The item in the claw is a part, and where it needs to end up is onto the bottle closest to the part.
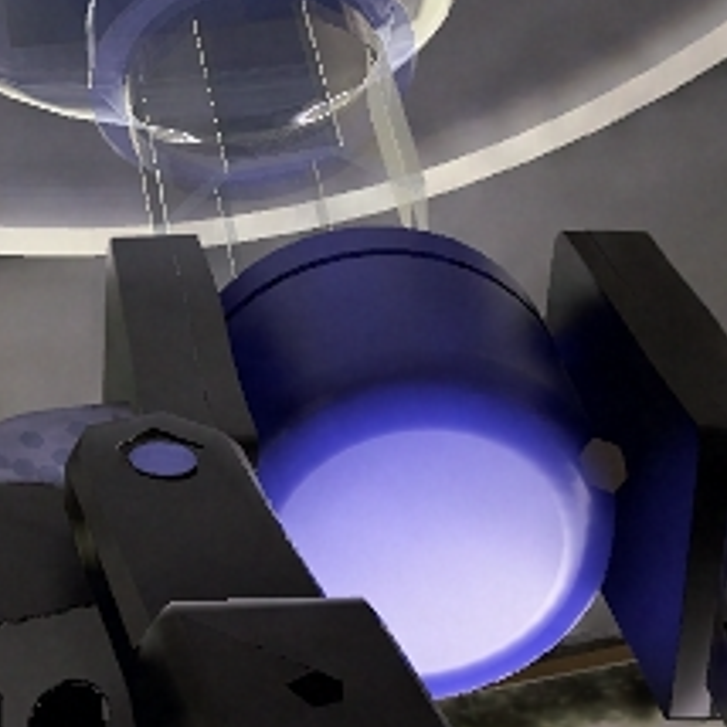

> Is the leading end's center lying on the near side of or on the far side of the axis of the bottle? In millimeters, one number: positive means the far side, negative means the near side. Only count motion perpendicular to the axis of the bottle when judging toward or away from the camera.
-1.6
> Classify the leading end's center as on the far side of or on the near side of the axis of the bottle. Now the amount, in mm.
Near side, 1.6 mm
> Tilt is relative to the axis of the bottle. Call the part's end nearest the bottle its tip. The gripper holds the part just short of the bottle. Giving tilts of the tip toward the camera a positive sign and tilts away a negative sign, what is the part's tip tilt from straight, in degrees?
-22.6°
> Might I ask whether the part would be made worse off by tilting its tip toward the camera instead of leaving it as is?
No
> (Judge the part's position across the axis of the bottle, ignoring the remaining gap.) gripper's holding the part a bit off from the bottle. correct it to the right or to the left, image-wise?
to the left
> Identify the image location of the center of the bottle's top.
(291, 242)
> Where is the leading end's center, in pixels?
(363, 394)
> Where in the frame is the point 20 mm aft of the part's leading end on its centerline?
(409, 534)
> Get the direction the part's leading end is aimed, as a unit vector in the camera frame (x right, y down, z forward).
[0.03, -0.41, 0.91]
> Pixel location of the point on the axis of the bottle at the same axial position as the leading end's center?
(333, 412)
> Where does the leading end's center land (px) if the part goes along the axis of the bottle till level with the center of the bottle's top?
(320, 223)
